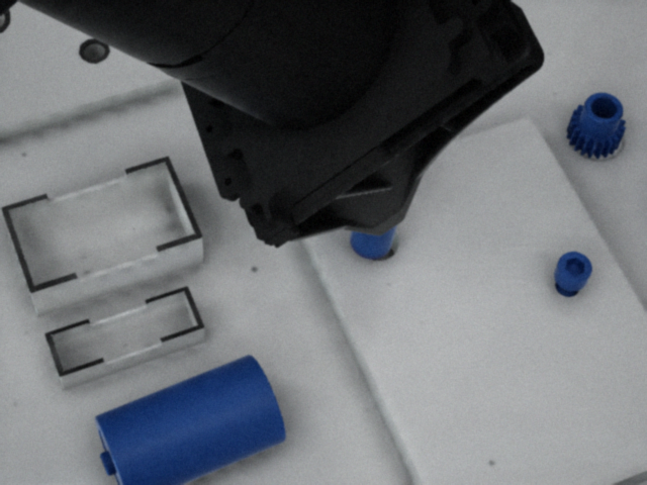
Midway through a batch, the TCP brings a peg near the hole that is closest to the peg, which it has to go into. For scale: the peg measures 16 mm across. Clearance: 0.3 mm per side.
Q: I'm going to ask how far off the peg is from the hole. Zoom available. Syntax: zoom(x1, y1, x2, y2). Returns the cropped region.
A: zoom(310, 190, 430, 310)
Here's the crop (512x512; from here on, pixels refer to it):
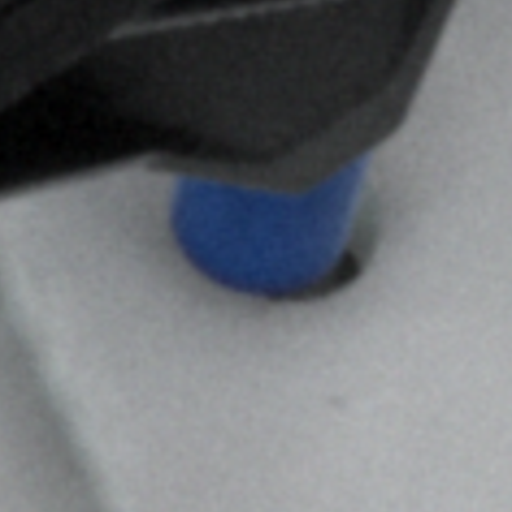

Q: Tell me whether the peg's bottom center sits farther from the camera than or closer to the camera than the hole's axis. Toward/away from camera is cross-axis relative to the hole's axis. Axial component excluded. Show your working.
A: Bottom at (258, 220), hole at (286, 217)
Gap along the axis ≈ 2.9 mm
Pushed straight in, it lands at (256, 237)
Its miss has a component of 23.8 px closer to the camera
Scale that way ≈ 9.68 px/mm
Offset = 23.8 / 9.68 = 2.5 mm
So: closer

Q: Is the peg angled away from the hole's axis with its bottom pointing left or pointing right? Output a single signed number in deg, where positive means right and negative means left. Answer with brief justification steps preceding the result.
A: Bottom at (258, 220)
10 mm back along its center line: (274, 161)
If it were straight, that would be at (267, 162)
The difference has a component of 6.3 px right
At about 11.61 px/mm, that's 6.3 / 11.61 = 0.5 mm
Its top leans asin(0.5 / 10) = 3° that way, so its bottom points left
So: -3

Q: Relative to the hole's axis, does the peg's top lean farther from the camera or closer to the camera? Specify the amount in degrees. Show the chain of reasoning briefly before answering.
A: Bottom at (258, 220)
10 mm back along its center line: (274, 161)
If it were straight, that would be at (267, 162)
The difference has a component of 2.8 px farther from the camera
At about 9.84 px/mm, that's 2.8 / 9.84 = 0.3 mm
Its top leans asin(0.3 / 10) = 2° that way, so its bottom points closer to the camera
So: 2 deg farther

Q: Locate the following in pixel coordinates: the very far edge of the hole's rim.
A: (298, 137)

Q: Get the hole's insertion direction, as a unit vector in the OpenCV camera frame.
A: [-0.05, 0.50, 0.86]

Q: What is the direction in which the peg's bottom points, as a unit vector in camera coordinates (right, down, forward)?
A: [-0.10, 0.52, 0.85]

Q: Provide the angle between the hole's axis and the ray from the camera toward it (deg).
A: 31

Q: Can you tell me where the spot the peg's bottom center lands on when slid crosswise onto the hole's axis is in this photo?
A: (288, 201)

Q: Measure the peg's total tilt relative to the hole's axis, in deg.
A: 3
